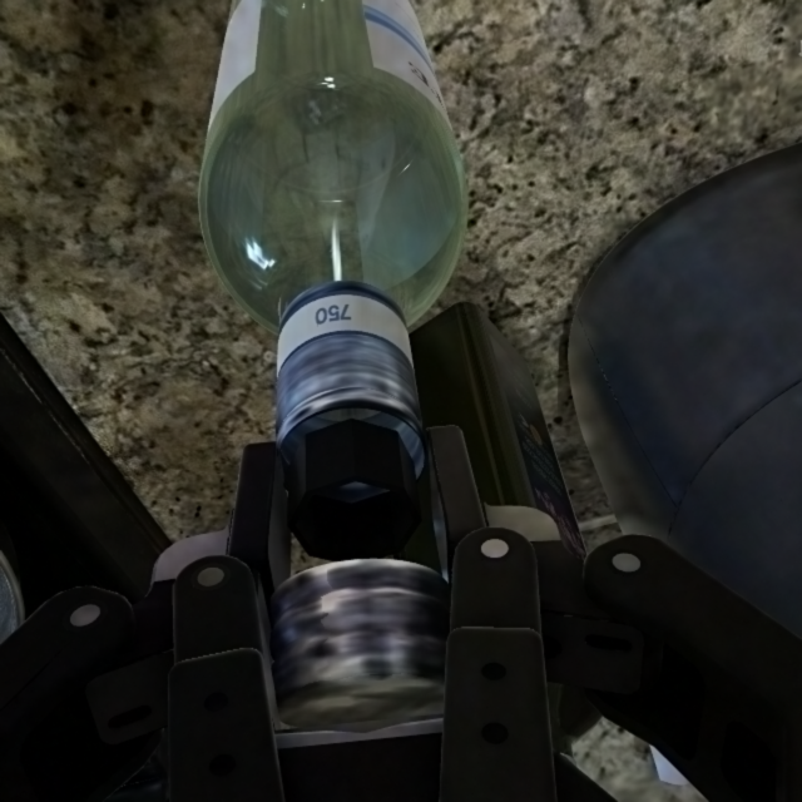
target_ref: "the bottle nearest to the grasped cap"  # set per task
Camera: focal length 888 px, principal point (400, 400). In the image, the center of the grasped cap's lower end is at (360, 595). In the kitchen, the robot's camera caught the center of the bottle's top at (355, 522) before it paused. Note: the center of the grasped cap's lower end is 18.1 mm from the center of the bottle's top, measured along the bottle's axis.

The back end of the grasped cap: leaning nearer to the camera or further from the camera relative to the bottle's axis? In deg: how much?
15.0 deg further
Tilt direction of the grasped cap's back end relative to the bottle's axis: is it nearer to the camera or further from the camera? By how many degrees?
15.0 deg further
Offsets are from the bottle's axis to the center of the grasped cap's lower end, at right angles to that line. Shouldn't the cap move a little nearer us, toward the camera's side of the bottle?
No
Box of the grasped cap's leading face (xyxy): [269, 557, 449, 627]
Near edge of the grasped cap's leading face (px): (358, 557)
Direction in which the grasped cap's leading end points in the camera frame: [-0.08, -0.82, 0.56]
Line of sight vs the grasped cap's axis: 67.9 deg
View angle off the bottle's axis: 48.4 deg
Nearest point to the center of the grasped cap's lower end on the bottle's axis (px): (360, 604)
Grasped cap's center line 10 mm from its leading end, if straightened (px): (364, 647)
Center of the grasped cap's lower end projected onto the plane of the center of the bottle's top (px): (355, 513)
